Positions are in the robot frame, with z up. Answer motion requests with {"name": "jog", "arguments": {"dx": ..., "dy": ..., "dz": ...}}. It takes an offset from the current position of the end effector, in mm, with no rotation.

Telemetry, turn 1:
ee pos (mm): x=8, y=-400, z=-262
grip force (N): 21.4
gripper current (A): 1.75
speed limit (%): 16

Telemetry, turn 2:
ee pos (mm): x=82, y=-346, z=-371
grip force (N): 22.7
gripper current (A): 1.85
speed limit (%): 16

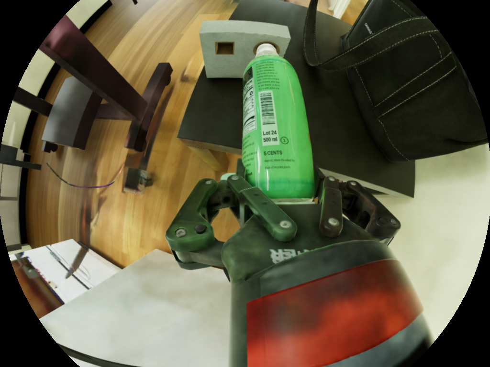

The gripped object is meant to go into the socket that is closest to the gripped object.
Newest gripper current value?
1.85 A

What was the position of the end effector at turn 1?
x=8, y=-400, z=-262

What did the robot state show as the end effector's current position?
x=82, y=-346, z=-371
